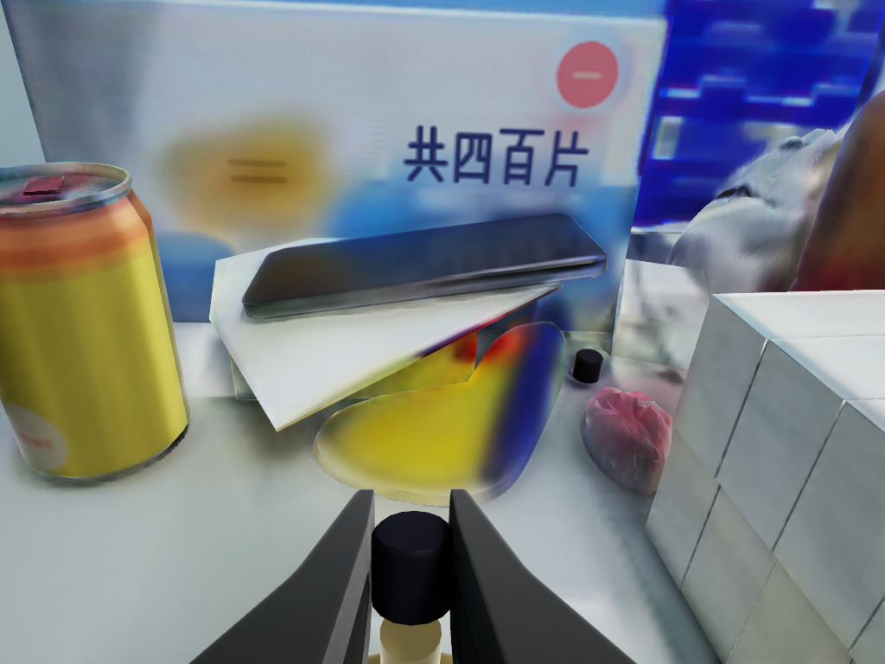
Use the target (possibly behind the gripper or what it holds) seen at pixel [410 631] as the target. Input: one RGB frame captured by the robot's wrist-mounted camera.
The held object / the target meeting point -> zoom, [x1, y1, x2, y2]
[310, 434, 540, 664]
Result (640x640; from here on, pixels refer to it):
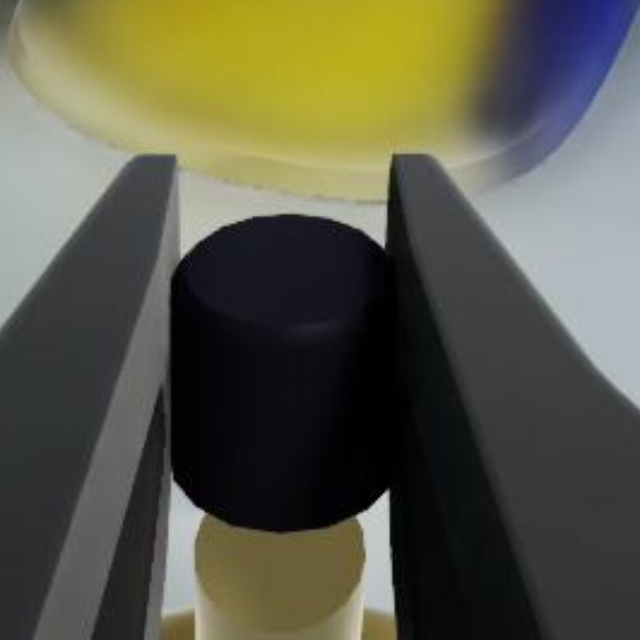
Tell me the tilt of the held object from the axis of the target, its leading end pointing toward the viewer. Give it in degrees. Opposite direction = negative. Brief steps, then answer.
Leading end at (285, 458)
10 mm back along its center line: (287, 322)
If it were straight, that would be at (287, 354)
The difference has a component of 36.1 px away from the viewer
At about 12.85 px/mm, that's 36.1 / 12.85 = 2.8 mm
Its top leans asin(2.8 / 10) = 16° that way, so its leading end points toward the viewer
Final answer: 16
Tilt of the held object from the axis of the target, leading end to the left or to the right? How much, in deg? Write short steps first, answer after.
Leading end at (285, 458)
10 mm back along its center line: (287, 322)
If it were straight, that would be at (287, 354)
The difference has a component of 1.1 px to the left
At about 15.75 px/mm, that's 1.1 / 15.75 = 0.1 mm
Its top leans asin(0.1 / 10) = 1° that way, so its leading end points to the right
Final answer: Right, 1 deg
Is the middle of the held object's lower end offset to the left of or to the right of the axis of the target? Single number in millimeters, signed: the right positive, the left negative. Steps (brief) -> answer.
Leading end at (285, 458), target at (279, 549)
Gap along the axis ≈ 7.0 mm
Pushed straight on, it lands at (283, 526)
Its miss has a component of 2.8 px to the right
Scale that way ≈ 14.88 px/mm
Offset = 2.8 / 14.88 = 0.2 mm
Final answer: 0.2
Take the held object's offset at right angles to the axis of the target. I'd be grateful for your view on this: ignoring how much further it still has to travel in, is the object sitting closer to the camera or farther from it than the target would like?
farther
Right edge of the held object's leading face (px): (400, 458)
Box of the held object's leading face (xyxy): [169, 387, 400, 540]
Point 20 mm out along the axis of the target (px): (284, 343)
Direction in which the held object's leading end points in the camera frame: [-0.03, 0.98, 0.22]
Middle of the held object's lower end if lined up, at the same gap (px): (281, 481)
